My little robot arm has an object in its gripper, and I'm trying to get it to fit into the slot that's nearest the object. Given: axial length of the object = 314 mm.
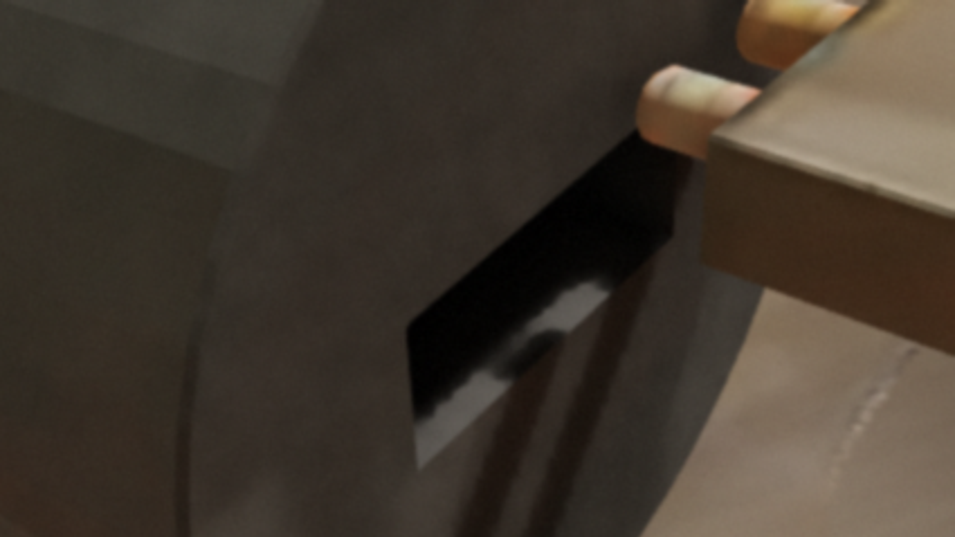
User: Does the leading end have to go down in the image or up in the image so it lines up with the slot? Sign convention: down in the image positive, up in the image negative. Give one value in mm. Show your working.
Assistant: Leading end at (704, 60), slot at (551, 277)
Gap along the axis ≈ 2.4 mm
Pushed straight in, it lands at (684, 55)
Its miss has a component of 250.7 px up in the image
Scale that way ≈ 9.28 px/mm
Offset = 250.7 / 9.28 = 27.0 mm
Final answer: +27.0

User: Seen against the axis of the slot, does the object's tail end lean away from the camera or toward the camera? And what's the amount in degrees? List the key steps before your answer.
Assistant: Leading end at (704, 60)
20 mm back along its center line: (874, 109)
If it were straight, that would be at (877, 104)
The difference has a component of 0.8 px toward the camera
At about 3.52 px/mm, that's 0.8 / 3.52 = 0.2 mm
Its tail end leans asin(0.2 / 20) = 1° that way, so its leading end points away from the camera
Final answer: toward, 1°

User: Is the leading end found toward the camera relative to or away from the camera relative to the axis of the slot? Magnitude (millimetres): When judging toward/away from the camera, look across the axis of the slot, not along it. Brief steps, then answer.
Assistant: Leading end at (704, 60), slot at (551, 277)
Gap along the axis ≈ 2.4 mm
Pushed straight in, it lands at (684, 55)
Its miss has a component of 50.5 px away from the camera
Scale that way ≈ 4.13 px/mm
Offset = 50.5 / 4.13 = 12.2 mm
Final answer: away, 12.2 mm

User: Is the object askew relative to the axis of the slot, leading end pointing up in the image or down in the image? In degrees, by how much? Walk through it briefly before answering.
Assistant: Leading end at (704, 60)
20 mm back along its center line: (874, 109)
If it were straight, that would be at (877, 104)
The difference has a component of 6.2 px down in the image
At about 10.06 px/mm, that's 6.2 / 10.06 = 0.6 mm
Its tail end leans asin(0.6 / 20) = 2° that way, so its leading end points up in the image
Final answer: up, 2°

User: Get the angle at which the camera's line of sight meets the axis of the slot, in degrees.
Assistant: 63°

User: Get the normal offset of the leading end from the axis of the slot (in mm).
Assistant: 29.7 mm

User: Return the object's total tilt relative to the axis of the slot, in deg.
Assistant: 2°
